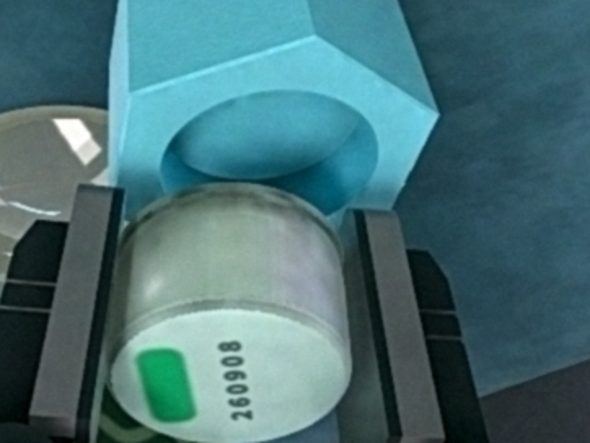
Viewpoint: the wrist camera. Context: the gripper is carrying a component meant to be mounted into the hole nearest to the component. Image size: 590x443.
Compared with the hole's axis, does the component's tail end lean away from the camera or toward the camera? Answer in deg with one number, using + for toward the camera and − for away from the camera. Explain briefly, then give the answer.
Leading end at (229, 261)
20 mm back along its center line: (228, 381)
If it were straight, that would be at (244, 389)
The difference has a component of 8.4 px toward the camera
At about 3.58 px/mm, that's 8.4 / 3.58 = 2.3 mm
Its tail end leans asin(2.3 / 20) = 7° that way, so its leading end points away from the camera
Final answer: 7
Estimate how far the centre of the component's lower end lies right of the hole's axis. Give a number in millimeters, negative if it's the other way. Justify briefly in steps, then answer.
Leading end at (229, 261), hole at (270, 167)
Gap along the axis ≈ 16.0 mm
Pushed straight in, it lands at (220, 178)
Its miss has a component of 50.7 px left
Scale that way ≈ 6.18 px/mm
Offset = 50.7 / 6.18 = 8.2 mm
Final answer: -8.2
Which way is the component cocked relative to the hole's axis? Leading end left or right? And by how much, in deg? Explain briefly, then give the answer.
Leading end at (229, 261)
20 mm back along its center line: (228, 381)
If it were straight, that would be at (244, 389)
The difference has a component of 13.9 px left
At about 7.62 px/mm, that's 13.9 / 7.62 = 1.8 mm
Its tail end leans asin(1.8 / 20) = 5° that way, so its leading end points right
Final answer: 5° right
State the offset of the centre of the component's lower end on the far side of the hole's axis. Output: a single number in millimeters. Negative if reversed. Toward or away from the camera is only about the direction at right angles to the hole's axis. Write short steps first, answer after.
Leading end at (229, 261), hole at (270, 167)
Gap along the axis ≈ 16.0 mm
Pushed straight in, it lands at (220, 178)
Its miss has a component of 3.2 px away from the camera
Scale that way ≈ 3.92 px/mm
Offset = 3.2 / 3.92 = 0.8 mm
Final answer: 0.8
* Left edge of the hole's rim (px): (160, 183)
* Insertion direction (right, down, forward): [-0.12, -0.68, 0.72]
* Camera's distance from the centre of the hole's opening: 14.3 cm
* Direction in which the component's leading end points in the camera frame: [-0.02, -0.60, 0.80]
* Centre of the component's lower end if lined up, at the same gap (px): (284, 250)
